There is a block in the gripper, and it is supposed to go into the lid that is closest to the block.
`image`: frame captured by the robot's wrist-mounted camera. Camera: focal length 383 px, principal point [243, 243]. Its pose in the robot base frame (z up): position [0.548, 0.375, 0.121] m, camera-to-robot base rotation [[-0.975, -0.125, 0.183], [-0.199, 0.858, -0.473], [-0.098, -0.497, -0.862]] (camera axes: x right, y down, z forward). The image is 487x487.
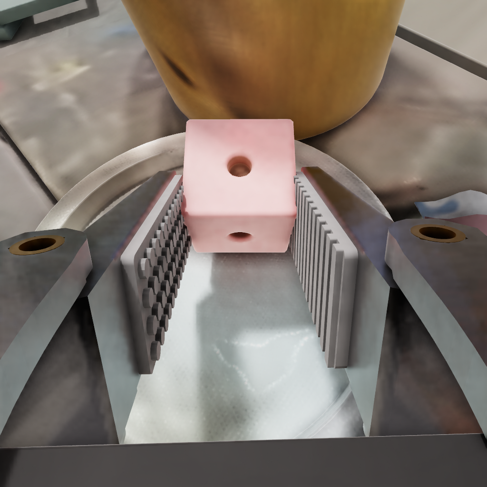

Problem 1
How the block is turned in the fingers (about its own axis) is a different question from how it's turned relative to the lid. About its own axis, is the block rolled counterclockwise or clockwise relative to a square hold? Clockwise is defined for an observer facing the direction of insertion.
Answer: clockwise
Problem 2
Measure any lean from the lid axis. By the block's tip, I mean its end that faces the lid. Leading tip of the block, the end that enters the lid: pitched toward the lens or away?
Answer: Away
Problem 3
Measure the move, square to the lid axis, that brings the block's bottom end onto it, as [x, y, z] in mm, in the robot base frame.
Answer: [9.5, 21.9, 0.0]
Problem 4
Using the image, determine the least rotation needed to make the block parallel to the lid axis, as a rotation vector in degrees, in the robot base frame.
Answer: [9, 7, 0]
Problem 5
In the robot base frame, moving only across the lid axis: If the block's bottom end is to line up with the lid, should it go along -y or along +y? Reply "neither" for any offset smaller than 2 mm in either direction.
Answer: +y
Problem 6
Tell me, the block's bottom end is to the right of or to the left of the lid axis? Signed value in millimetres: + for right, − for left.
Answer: +18.5
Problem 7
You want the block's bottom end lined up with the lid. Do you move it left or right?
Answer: left
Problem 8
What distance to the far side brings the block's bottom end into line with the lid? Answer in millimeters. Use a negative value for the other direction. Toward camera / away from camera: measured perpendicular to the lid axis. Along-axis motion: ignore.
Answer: -15.0
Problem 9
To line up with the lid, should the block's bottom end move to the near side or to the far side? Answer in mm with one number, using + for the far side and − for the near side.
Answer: -15.0
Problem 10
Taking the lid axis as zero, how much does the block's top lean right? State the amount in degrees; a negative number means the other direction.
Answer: +2
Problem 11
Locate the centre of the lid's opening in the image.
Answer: [200, 273]
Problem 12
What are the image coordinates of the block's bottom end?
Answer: [240, 211]
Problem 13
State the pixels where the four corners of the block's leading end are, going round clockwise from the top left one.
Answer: [198, 172], [283, 172], [286, 253], [194, 253]
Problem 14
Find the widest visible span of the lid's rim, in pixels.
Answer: 362 px
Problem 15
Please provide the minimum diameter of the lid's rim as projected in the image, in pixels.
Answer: 322 px
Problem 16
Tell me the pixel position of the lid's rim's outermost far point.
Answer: [169, 151]
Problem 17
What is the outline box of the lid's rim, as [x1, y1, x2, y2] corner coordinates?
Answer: [27, 145, 382, 477]
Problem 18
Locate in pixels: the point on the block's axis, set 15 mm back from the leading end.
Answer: [240, 190]
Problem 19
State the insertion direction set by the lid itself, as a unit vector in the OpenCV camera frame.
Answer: [0.10, 0.50, 0.86]
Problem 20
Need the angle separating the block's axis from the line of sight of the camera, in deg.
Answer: 25°
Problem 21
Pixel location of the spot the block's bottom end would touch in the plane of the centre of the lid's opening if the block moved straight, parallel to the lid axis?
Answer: [242, 220]
